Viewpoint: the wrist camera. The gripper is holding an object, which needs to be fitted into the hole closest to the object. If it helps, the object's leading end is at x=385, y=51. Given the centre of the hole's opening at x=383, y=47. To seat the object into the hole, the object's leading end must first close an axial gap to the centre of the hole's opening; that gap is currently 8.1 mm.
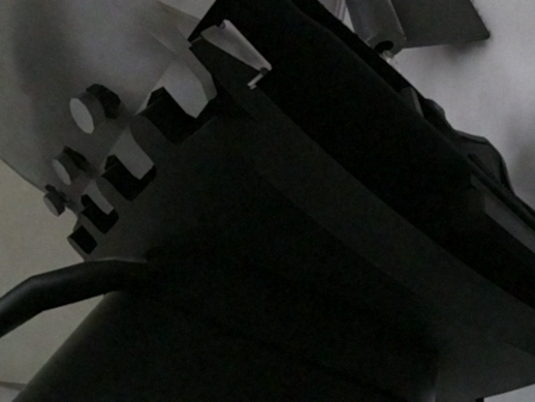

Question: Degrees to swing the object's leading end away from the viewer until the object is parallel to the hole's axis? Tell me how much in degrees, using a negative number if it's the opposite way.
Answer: -7
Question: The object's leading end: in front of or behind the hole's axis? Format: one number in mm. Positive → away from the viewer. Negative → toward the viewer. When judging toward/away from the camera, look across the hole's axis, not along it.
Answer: -8
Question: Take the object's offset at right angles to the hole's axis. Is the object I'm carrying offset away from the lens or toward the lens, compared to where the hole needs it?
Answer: It's offset toward the lens.
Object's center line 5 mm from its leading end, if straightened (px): x=388, y=59
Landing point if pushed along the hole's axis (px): x=381, y=39
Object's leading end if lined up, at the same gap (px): x=388, y=59
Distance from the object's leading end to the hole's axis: 8 mm
